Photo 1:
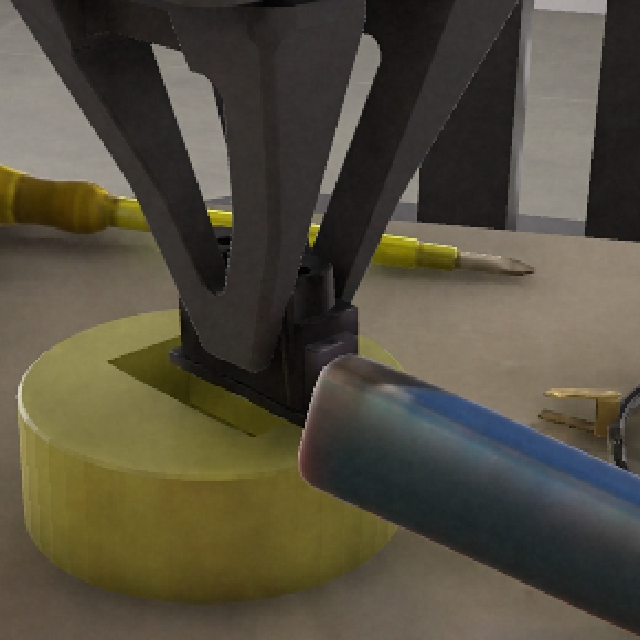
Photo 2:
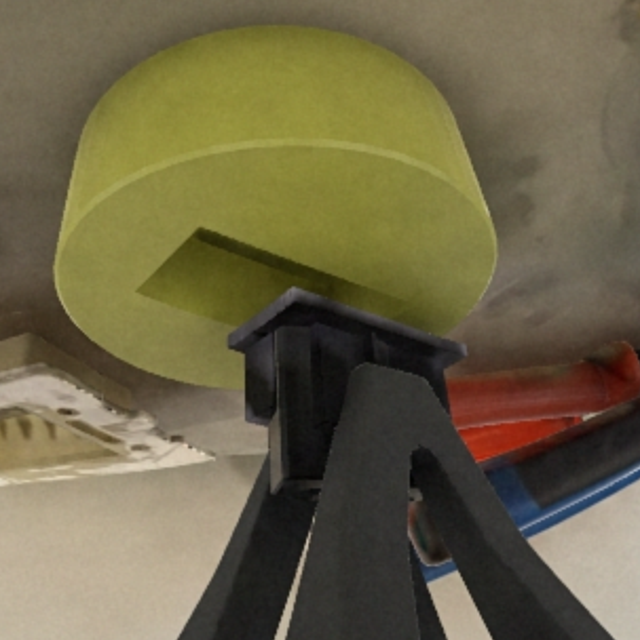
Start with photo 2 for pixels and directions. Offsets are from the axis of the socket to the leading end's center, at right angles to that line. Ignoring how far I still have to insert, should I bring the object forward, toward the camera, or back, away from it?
I should bring it forward.
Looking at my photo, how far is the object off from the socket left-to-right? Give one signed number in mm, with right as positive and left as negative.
+12 mm
